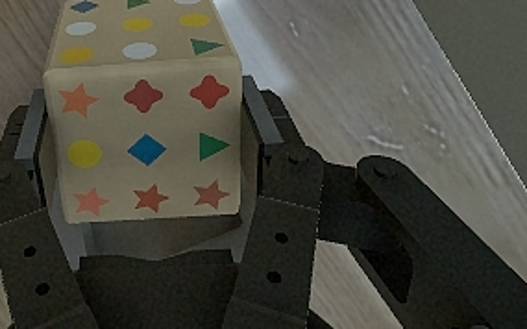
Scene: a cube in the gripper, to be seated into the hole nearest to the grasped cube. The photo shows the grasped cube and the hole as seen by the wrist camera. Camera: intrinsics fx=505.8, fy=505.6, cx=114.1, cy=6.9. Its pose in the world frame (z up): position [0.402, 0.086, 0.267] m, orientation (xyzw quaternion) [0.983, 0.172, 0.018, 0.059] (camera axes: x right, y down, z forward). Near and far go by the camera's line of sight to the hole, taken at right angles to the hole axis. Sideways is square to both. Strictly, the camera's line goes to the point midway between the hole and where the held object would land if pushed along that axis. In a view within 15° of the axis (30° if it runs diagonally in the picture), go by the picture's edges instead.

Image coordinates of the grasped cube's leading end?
[147, 163]

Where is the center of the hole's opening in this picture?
[145, 183]

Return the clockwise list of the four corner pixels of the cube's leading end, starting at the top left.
[78, 123], [210, 114], [239, 216], [65, 226]

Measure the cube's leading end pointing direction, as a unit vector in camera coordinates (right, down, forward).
[0.08, 0.92, 0.38]

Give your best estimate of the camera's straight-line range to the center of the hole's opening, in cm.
21.5 cm

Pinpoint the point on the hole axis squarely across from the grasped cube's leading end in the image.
[134, 164]

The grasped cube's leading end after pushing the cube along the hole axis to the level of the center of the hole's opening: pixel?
[157, 182]

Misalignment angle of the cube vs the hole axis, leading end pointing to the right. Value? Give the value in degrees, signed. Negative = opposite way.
-20

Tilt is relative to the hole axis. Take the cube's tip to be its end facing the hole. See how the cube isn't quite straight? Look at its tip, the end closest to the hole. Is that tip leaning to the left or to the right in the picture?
Left

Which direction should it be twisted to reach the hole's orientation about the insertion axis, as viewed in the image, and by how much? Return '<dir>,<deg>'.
counterclockwise,11

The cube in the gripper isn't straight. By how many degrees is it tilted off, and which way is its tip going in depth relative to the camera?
15°, tip toward the camera

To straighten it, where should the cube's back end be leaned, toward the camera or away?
It should be leaned toward the camera.

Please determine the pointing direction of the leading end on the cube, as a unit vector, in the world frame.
[0.41, -0.87, -0.27]

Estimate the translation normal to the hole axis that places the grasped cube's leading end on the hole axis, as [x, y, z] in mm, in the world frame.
[-4.1, -2.6, -1.2]

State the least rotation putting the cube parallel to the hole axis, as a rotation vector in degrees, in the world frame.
[20, 5, 14]

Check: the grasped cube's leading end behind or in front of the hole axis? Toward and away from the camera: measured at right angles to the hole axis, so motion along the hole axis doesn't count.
in front

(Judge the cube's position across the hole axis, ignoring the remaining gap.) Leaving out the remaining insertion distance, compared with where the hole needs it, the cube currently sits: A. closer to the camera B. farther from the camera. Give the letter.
A
